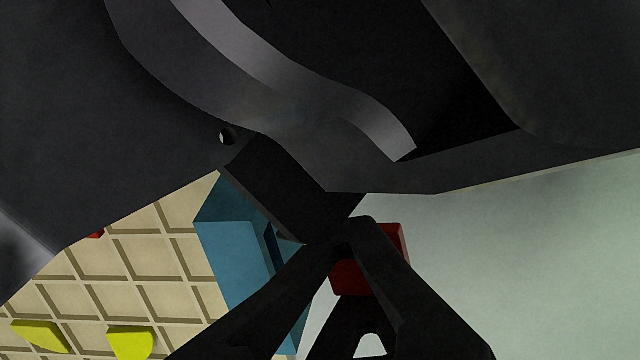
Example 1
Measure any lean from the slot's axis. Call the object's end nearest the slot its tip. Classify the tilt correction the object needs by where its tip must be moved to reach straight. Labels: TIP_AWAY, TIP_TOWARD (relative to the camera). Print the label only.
TIP_TOWARD
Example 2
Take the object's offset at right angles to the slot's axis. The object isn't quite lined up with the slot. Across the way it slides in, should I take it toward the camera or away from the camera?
away
